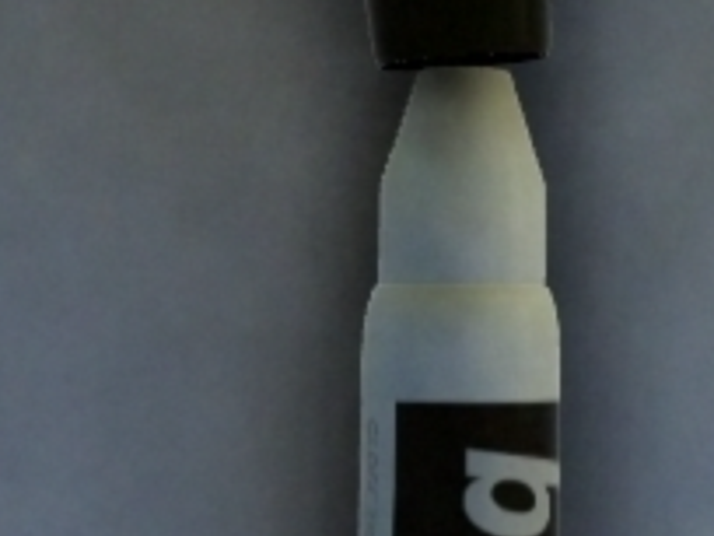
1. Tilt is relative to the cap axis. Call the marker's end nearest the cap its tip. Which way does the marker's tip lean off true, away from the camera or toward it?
Away
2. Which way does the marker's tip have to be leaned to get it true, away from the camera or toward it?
Toward
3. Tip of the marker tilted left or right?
Right
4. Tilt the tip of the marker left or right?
Left
